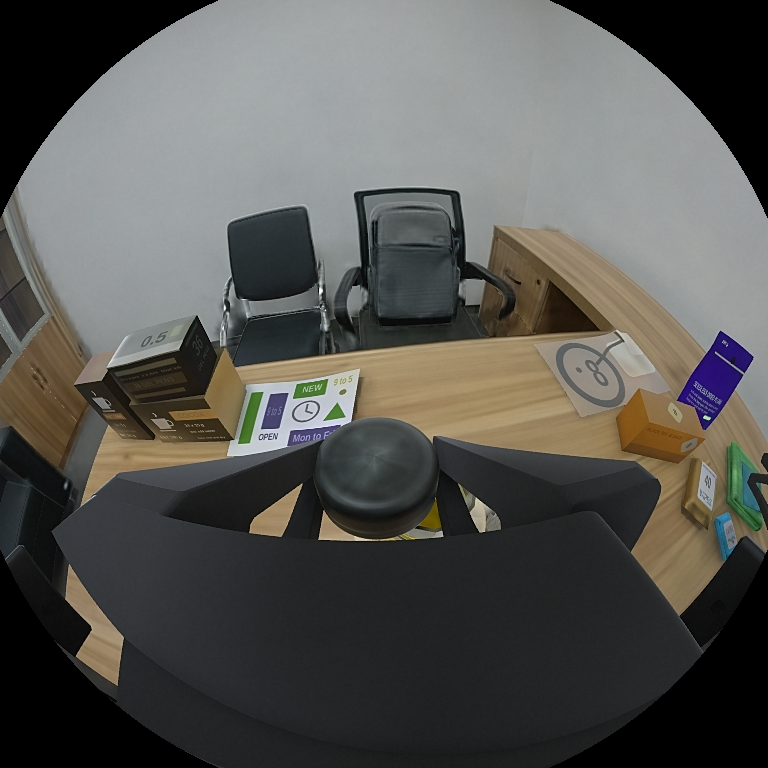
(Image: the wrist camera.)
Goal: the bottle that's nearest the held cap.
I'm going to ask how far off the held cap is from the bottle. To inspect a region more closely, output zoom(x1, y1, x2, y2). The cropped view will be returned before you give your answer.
zoom(210, 310, 570, 670)
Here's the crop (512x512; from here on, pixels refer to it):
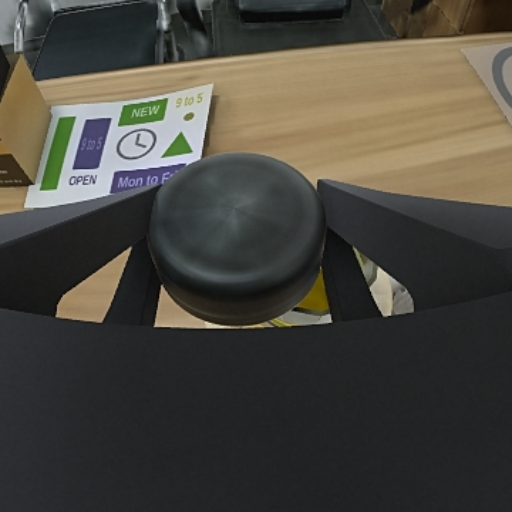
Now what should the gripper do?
Swing the held cap's top 2° right and 11° to the near side, pivoting on its lower end. Move the held cap 20.0 mm right and 4.7 mm to the far side. Then slide it straight on.
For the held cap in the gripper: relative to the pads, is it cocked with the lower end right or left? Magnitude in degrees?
Right, 1°
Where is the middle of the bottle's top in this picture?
(315, 252)
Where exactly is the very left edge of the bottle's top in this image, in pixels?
(249, 246)
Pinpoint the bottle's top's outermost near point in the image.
(311, 316)
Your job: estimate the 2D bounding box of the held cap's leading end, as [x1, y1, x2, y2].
[157, 192, 321, 327]
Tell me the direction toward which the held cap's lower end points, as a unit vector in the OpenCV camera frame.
[0.04, 0.81, 0.59]
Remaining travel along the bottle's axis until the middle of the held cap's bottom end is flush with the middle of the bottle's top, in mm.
6.3 mm
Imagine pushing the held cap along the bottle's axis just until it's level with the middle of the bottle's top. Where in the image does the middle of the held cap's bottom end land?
(239, 261)
